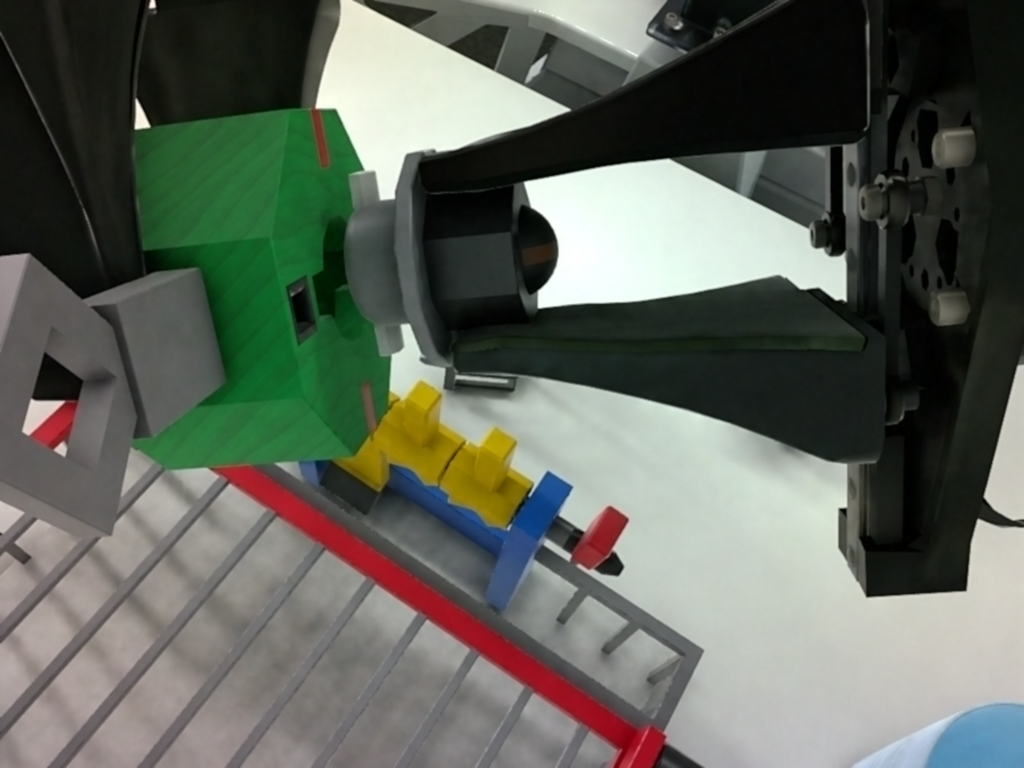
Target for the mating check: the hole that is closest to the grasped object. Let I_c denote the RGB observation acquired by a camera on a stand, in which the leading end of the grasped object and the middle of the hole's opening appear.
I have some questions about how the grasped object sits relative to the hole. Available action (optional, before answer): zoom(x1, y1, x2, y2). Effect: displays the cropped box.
zoom(190, 10, 610, 430)
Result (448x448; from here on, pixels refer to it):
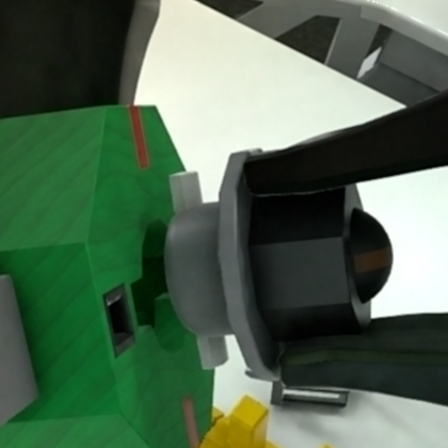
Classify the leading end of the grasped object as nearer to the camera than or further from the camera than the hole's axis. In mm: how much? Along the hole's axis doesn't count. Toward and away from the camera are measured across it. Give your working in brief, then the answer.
Leading end at (186, 272), hole at (165, 287)
Gap along the axis ≈ 5.8 mm
Pushed straight in, it lands at (155, 275)
Its miss has a component of 8.0 px nearer to the camera
Scale that way ≈ 1.71 px/mm
Offset = 8.0 / 1.71 = 4.7 mm
Final answer: 4.7 mm nearer
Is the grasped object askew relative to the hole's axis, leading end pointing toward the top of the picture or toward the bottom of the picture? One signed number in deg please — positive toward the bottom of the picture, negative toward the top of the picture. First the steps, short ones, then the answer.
Leading end at (186, 272)
30 mm back along its center line: (348, 257)
If it were straight, that would be at (349, 255)
The difference has a component of 1.3 px toward the bottom of the picture
At about 5.73 px/mm, that's 1.3 / 5.73 = 0.2 mm
Its tail end leans asin(0.2 / 30) = 0° that way
Final answer: 0
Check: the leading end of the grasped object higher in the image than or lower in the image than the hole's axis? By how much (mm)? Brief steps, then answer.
Leading end at (186, 272), hole at (165, 287)
Gap along the axis ≈ 5.8 mm
Pushed straight in, it lands at (155, 275)
Its miss has a component of 12.3 px toward the top of the picture
Scale that way ≈ 5.45 px/mm
Offset = 12.3 / 5.45 = 2.3 mm
Final answer: 2.3 mm higher
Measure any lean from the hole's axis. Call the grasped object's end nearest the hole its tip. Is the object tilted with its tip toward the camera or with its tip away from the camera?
It's tilted 4° with its tip away from the camera.
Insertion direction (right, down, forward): [-0.99, 0.08, 0.13]
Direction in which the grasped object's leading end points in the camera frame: [-0.98, 0.06, 0.19]
